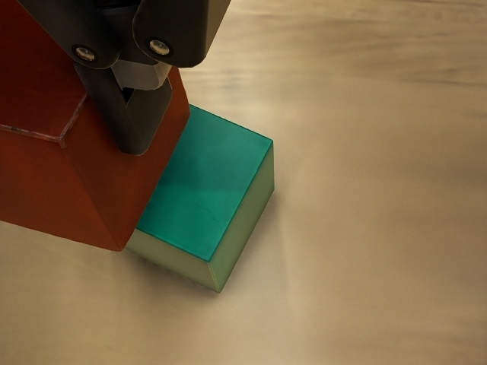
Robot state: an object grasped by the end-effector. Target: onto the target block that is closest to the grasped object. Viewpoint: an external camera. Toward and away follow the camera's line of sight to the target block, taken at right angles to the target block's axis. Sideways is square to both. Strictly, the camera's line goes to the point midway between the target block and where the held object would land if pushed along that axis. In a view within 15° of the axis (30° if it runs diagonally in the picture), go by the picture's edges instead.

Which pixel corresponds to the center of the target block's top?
x=176, y=169
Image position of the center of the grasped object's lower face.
x=82, y=162
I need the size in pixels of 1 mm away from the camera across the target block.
3.0
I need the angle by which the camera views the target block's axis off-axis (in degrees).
23.0°
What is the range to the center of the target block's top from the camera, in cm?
23.4 cm
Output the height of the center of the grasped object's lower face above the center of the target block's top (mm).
12.8 mm
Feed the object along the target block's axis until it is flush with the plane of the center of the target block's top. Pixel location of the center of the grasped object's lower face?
x=92, y=178
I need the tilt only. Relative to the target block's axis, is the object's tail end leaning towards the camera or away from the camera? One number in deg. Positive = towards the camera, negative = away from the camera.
-13.8
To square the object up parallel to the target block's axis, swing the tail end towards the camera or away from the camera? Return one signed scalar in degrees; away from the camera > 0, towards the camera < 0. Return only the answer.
-13.8
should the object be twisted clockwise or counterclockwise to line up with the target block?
clockwise
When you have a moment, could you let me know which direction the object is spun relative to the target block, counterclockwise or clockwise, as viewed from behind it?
Counterclockwise
